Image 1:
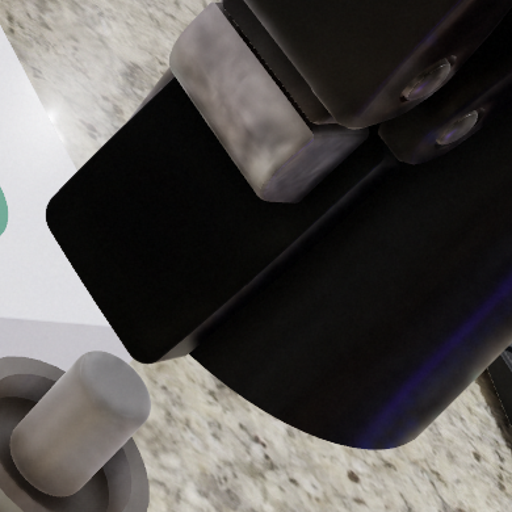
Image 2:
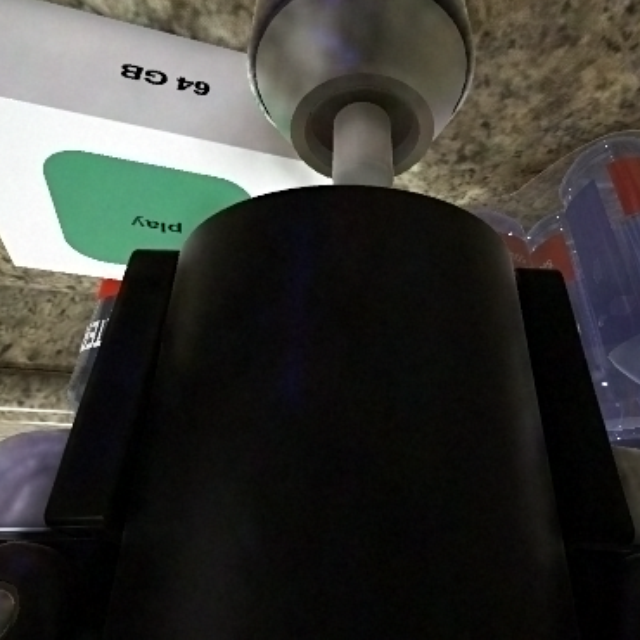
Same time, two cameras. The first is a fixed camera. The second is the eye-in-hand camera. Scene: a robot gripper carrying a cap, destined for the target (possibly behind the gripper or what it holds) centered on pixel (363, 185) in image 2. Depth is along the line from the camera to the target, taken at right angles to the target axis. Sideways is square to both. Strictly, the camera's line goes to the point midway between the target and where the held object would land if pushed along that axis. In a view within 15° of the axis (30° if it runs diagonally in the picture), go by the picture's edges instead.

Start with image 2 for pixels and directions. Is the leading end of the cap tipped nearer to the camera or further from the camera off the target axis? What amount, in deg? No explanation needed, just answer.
3° nearer

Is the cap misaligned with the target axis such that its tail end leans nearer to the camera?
no

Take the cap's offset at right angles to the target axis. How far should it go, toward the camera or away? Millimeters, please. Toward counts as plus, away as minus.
-3.9 mm

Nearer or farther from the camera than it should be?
nearer

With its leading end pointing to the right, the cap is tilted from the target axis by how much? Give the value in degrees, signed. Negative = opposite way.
0

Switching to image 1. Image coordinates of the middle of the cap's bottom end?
[263, 283]

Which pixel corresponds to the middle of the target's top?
[118, 383]

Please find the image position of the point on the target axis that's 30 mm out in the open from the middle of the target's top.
[258, 233]

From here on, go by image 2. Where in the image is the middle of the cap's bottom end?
[345, 285]

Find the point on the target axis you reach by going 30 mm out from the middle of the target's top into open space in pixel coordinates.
[366, 327]

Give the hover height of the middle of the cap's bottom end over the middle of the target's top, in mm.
24.4

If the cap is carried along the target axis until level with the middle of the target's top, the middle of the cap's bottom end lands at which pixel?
[346, 172]

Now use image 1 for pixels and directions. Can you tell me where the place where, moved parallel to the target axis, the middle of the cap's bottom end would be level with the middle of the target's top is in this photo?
[149, 400]
